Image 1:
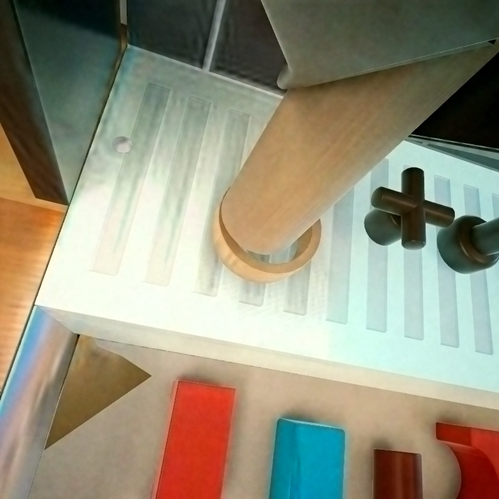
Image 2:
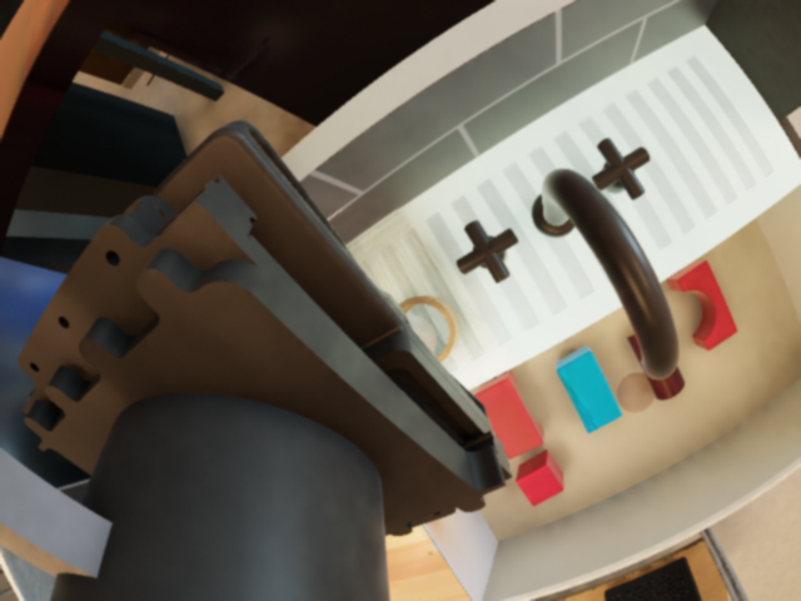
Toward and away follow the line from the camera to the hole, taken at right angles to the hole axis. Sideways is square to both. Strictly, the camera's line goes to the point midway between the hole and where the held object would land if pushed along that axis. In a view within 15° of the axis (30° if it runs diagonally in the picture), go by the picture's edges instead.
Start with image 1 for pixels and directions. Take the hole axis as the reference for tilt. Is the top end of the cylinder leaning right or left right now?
Right

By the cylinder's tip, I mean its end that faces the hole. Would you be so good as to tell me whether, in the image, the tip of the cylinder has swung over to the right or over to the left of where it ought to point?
It has swung 5.8° over to the left.

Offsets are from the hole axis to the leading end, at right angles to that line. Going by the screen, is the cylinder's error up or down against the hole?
The error is down on the screen.

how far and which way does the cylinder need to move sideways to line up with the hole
6.0 mm right

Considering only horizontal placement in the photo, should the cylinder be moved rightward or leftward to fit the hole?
It should be moved rightward.

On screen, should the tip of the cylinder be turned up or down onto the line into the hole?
up

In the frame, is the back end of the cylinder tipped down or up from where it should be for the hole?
up

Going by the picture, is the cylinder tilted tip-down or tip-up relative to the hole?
tip-down
